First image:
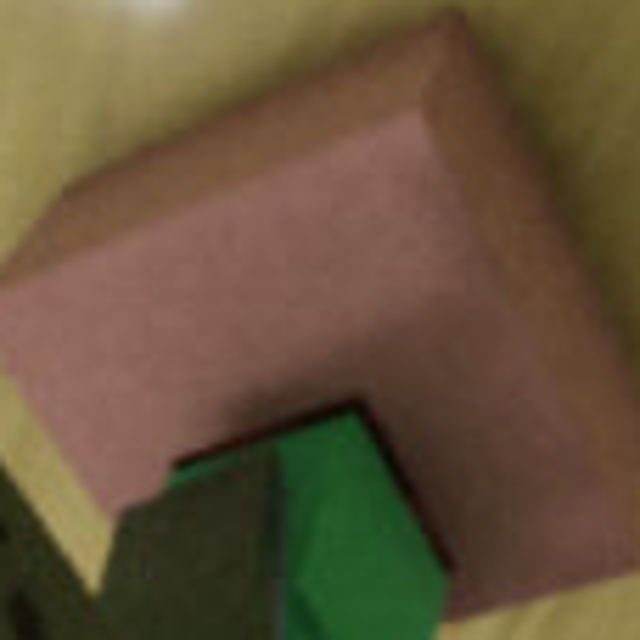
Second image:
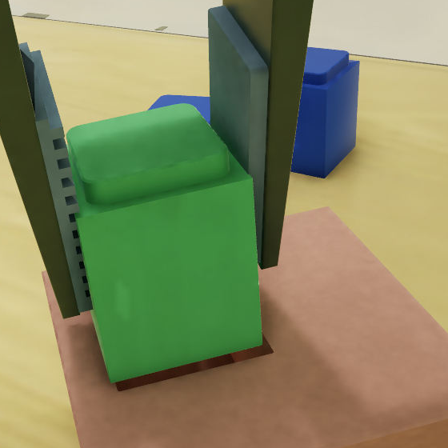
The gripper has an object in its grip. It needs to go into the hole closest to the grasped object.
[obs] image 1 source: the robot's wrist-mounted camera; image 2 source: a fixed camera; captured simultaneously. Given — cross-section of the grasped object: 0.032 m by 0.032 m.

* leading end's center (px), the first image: [309, 526]
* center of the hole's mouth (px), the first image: [313, 515]
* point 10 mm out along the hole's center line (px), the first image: [299, 555]
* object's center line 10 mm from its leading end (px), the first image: [294, 568]
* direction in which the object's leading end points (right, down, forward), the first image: [0.25, -0.64, 0.72]
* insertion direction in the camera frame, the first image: [0.24, -0.63, 0.74]
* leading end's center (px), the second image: [168, 318]
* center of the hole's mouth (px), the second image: [175, 323]
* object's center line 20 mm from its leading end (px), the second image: [157, 242]
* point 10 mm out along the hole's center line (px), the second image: [171, 286]
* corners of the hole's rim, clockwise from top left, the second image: [89, 297], [222, 266], [274, 352], [118, 391]
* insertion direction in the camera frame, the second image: [0.12, 0.83, 0.55]
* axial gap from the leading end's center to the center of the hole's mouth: 0.8 mm
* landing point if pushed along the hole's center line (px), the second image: [168, 321]
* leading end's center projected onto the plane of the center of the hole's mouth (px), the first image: [310, 523]

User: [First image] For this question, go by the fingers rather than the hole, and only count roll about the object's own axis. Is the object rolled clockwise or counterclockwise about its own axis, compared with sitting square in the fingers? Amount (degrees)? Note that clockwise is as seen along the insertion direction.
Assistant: 0°

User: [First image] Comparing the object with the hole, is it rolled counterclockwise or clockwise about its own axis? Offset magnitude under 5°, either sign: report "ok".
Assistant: ok

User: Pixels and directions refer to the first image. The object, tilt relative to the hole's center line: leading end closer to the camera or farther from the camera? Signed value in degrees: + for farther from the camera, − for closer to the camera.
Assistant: -1

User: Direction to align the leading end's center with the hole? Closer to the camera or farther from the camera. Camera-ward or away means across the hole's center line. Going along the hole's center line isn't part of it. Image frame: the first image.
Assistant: closer

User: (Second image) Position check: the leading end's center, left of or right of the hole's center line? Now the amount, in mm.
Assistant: 1.4 mm left

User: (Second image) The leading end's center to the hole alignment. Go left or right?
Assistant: right
